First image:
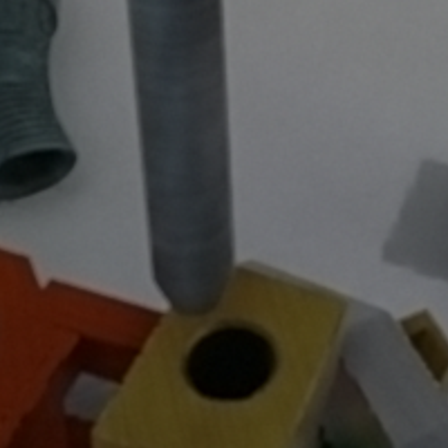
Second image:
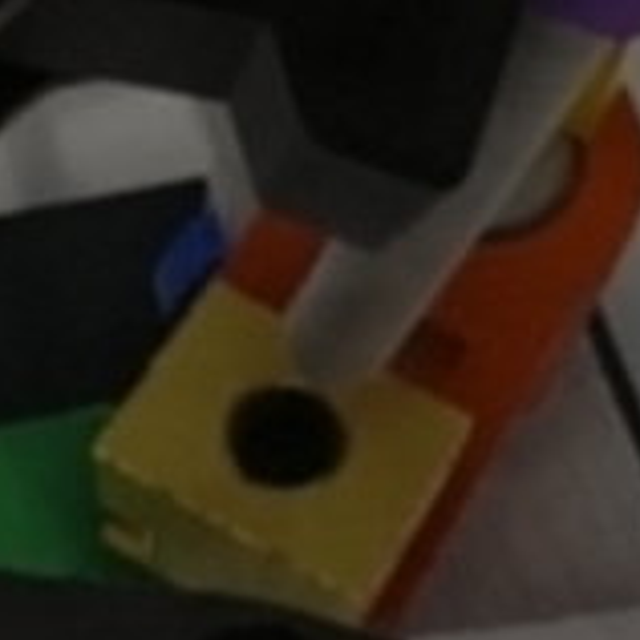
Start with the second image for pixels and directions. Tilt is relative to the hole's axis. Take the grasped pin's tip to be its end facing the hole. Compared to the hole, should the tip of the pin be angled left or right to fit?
Right.
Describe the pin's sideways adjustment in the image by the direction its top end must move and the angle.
Left, 10°
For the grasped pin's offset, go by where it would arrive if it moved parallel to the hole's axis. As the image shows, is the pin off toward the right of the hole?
Yes
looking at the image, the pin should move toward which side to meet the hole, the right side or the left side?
the left side
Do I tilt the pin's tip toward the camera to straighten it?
No.
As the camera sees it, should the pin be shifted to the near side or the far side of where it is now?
the near side
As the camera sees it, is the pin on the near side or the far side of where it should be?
the far side
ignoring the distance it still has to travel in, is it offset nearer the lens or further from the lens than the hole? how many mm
further from the lens, 4.0 mm
